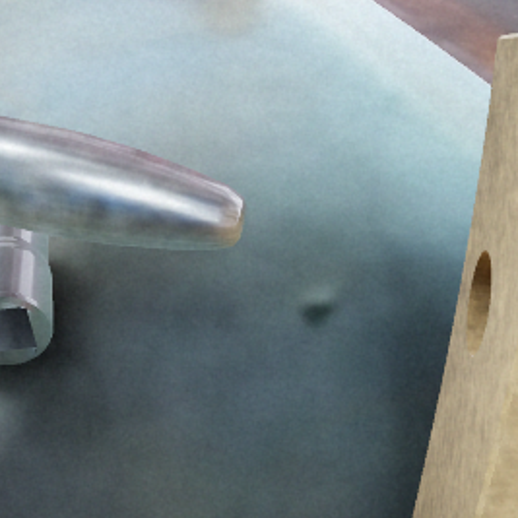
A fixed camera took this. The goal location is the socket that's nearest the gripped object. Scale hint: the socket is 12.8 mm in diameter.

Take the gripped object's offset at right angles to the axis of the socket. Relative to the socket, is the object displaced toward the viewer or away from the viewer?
Away from the viewer

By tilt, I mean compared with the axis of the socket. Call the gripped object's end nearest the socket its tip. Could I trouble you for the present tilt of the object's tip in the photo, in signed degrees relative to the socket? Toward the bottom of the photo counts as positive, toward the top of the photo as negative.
+5°

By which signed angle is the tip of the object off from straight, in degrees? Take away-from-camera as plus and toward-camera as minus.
+2°

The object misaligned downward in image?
No

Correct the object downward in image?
Yes

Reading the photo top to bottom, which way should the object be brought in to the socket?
Toward the bottom
